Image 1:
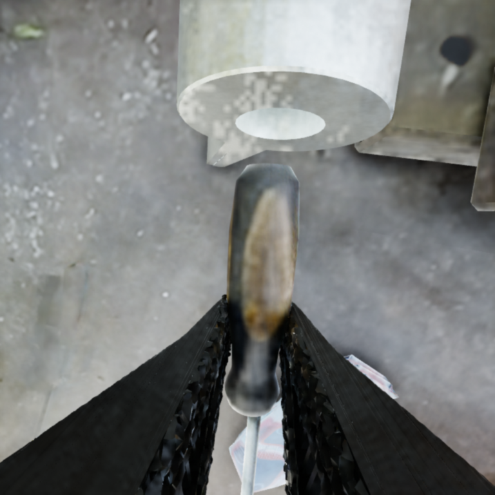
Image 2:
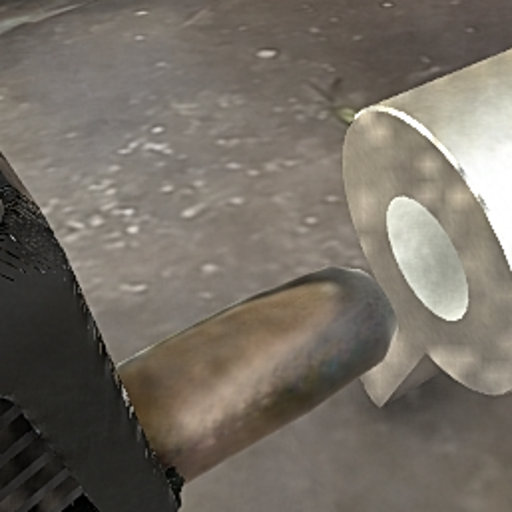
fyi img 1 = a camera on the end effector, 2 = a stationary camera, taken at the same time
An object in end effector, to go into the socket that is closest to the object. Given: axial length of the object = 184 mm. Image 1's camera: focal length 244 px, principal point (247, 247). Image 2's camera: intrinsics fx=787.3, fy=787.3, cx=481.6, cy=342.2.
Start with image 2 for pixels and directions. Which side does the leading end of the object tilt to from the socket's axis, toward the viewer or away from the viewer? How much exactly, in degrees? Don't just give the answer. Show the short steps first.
If it were straight, the object would be seen about 71° from end-on
It's seen about 71° from end-on
Its back end leans 71 - 71 = 0°
=> 0°
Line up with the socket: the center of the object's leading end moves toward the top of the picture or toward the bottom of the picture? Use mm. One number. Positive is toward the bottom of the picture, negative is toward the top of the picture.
-2.7
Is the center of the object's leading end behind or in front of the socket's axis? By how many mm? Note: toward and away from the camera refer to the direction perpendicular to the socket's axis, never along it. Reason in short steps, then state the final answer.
Image 2: leading end at (380, 301), socket at (426, 261)
Image 1: leading end at (269, 164), socket at (279, 126)
Let g be the gap along the axis, d the offset away from image 2's camera, and s the offset downward in image 2
s ≈ 2.7 mm
In image 2 it looks 11.4 mm out along the axis: 0.92 g + 0.4 d = 11.4
In image 1 it looks -2.2 mm across the axis (right is positive): -0.68 d + 0.73 s = -2.2
Solving: g = 9.7 mm, d = 6.1 mm
=> behind, 6.1 mm
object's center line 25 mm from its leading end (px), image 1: (263, 239)
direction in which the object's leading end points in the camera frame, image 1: [0.07, -0.99, -0.15]
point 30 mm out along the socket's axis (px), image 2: (285, 334)
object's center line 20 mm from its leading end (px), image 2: (287, 351)
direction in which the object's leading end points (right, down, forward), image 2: [0.78, -0.47, 0.41]
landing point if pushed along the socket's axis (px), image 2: (421, 279)
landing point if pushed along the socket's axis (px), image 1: (271, 133)
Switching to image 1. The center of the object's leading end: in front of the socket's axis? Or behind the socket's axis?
behind
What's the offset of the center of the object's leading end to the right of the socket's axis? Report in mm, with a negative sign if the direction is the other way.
-2.1
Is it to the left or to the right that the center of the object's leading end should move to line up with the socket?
right
